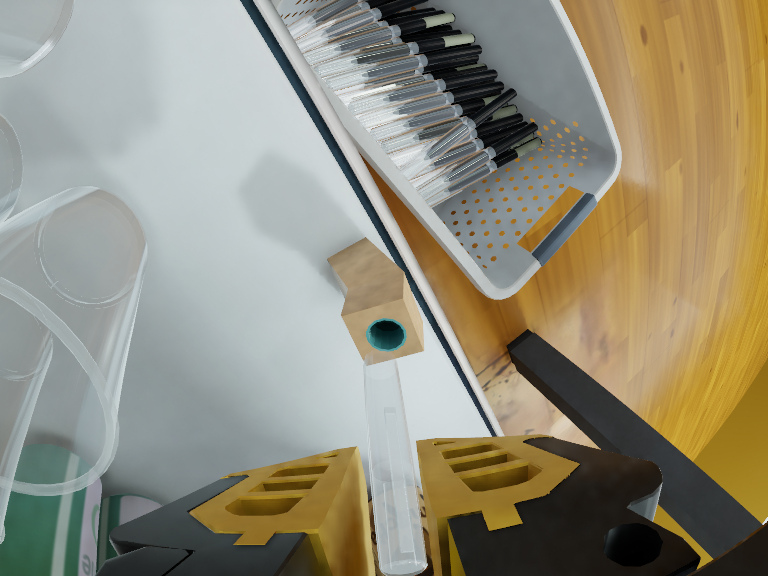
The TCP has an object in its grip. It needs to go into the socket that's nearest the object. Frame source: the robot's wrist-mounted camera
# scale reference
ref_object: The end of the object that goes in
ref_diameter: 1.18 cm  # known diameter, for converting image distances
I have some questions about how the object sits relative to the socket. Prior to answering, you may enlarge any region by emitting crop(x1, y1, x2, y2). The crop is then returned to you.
crop(270, 260, 480, 470)
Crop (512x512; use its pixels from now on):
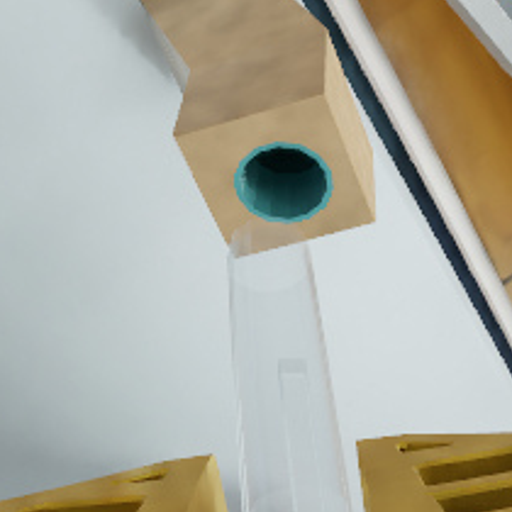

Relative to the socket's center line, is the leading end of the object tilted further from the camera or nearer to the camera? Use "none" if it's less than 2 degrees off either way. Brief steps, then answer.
If it were straight, the object would be seen about 39° from end-on
It's seen about 40° from end-on
Its rear end leans 40 - 39 = 1° further from the camera, so its leading end points nearer to the camera
So: none

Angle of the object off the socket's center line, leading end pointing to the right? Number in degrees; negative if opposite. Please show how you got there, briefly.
Leading end at [267, 246]
30 mm back along its center line: [286, 409]
If it were straight, that would be at [251, 406]
The difference has a component of 34.8 px to the right
At about 8.69 px/mm, that's 34.8 / 8.69 = 4.0 mm
Its rear end leans asin(4.0 / 30) = 8° that way, so its leading end points to the left
So: -8

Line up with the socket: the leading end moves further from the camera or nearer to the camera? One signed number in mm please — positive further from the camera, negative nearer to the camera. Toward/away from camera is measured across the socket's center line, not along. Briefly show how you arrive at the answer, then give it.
Leading end at [267, 246], socket at [283, 183]
Gap along the axis ≈ 9.7 mm
Pushed straight in, it lands at [271, 205]
Its miss has a component of 22.7 px further from the camera
Scale that way ≈ 5.55 px/mm
Offset = 22.7 / 5.55 = 4.1 mm
So: -4.1
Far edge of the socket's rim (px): [280, 218]
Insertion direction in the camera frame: [0.05, -0.47, 0.88]
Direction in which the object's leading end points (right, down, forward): [-0.08, -0.48, 0.87]
